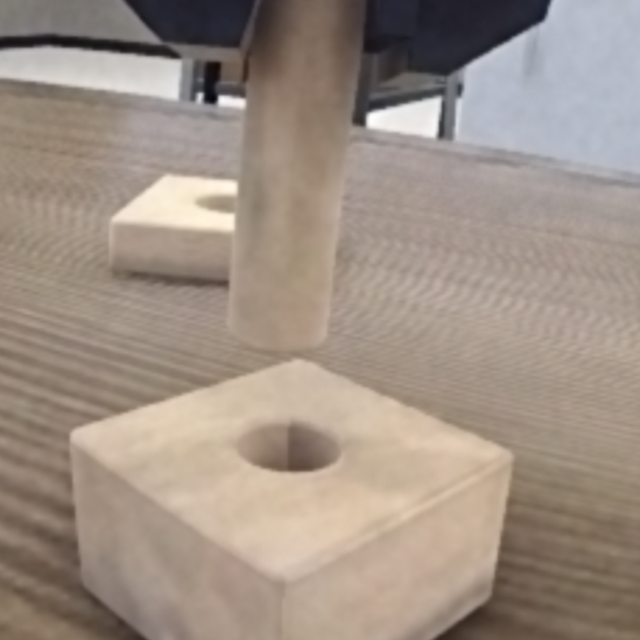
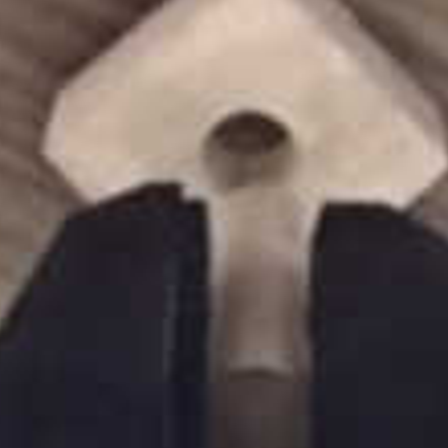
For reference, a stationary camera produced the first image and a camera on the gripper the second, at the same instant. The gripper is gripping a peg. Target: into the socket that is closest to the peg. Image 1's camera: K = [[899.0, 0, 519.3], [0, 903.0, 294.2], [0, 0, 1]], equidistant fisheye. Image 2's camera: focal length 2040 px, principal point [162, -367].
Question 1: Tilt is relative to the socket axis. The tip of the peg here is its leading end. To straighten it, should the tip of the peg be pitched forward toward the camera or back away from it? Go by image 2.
The tip should be pitched forward toward the camera.
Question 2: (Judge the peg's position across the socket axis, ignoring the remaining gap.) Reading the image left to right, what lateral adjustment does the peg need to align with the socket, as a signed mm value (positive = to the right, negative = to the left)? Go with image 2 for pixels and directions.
-1.5 mm
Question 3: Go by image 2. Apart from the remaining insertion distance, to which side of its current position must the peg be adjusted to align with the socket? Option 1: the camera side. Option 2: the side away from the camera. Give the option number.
1
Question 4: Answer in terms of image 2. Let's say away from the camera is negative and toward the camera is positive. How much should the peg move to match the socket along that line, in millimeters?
+3.1 mm
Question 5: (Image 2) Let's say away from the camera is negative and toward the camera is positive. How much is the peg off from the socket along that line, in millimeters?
-3.1 mm
